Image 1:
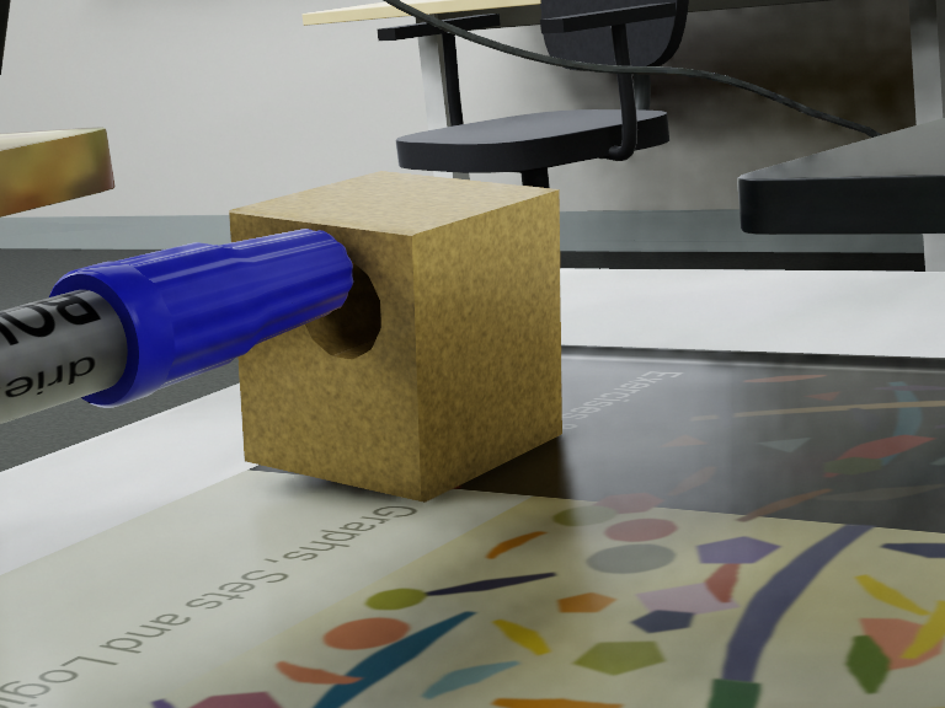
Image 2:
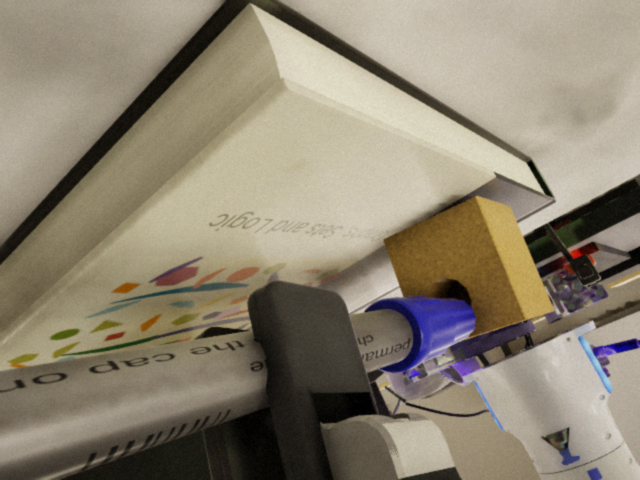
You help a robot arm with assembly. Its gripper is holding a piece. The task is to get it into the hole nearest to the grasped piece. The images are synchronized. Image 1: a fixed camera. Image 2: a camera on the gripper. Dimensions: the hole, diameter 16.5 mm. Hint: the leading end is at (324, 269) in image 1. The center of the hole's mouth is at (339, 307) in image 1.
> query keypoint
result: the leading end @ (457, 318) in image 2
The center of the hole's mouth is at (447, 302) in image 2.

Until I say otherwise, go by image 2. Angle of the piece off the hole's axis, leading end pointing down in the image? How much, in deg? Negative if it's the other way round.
-1
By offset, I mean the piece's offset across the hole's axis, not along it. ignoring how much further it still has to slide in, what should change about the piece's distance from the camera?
make it farther
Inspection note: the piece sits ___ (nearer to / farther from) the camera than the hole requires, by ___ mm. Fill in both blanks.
Nearer to, 3 mm
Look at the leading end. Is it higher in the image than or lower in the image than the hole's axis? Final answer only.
lower
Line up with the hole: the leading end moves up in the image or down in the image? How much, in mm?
6 mm up
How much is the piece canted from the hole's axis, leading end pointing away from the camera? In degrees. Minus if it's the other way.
0
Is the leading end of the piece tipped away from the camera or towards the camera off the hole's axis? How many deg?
0°
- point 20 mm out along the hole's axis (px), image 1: (254, 336)
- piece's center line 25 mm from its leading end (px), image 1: (215, 302)
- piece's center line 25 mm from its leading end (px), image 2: (427, 326)
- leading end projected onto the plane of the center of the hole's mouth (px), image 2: (458, 318)
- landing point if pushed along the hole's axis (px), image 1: (328, 268)
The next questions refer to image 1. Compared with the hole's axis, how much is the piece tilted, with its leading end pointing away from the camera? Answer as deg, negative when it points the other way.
0
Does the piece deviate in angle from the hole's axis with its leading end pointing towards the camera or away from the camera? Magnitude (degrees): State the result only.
0°
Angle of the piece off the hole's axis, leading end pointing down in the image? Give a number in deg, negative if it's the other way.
0
